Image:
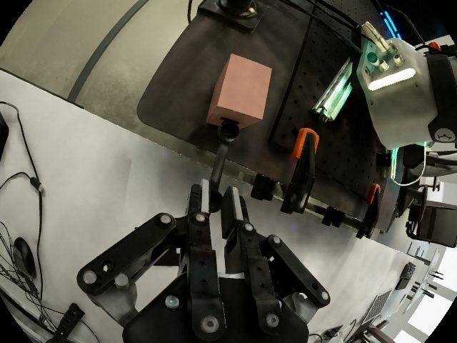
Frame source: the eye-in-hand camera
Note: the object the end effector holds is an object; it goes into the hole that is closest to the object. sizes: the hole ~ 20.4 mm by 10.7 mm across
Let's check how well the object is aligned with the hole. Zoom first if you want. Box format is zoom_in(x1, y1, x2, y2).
zoom_in(190, 100, 290, 200)
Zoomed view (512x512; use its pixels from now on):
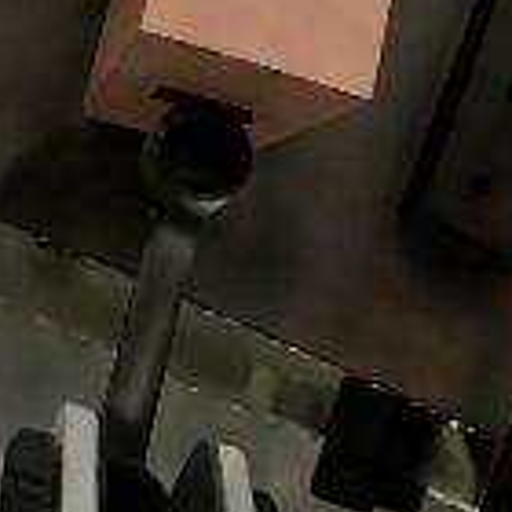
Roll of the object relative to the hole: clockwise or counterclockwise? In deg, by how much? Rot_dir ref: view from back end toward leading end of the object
clockwise, 2 degrees
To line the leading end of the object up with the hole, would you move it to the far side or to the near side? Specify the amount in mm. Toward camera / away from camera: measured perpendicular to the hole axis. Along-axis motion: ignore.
Can't tell exactly from this view: somewhere between 10.0 mm to the near side and 2.0 mm to the far side. A closer look or another angle would help.
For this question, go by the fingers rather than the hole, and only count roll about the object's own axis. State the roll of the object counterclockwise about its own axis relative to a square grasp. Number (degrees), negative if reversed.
-1
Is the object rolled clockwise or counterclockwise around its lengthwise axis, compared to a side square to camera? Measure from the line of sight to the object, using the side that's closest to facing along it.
clockwise
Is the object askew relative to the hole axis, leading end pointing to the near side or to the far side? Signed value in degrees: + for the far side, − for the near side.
14
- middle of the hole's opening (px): (208, 106)
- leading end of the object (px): (206, 113)
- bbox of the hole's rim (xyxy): [149, 85, 269, 125]
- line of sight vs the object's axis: 63 degrees
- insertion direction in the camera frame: [0.22, -0.98, -0.03]
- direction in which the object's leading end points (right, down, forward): [0.21, -0.96, 0.21]
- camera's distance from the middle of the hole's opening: 16.9 cm
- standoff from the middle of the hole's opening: 1.5 mm
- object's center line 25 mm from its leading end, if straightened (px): (176, 245)
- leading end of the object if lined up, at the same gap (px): (206, 113)
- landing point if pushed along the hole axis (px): (208, 105)
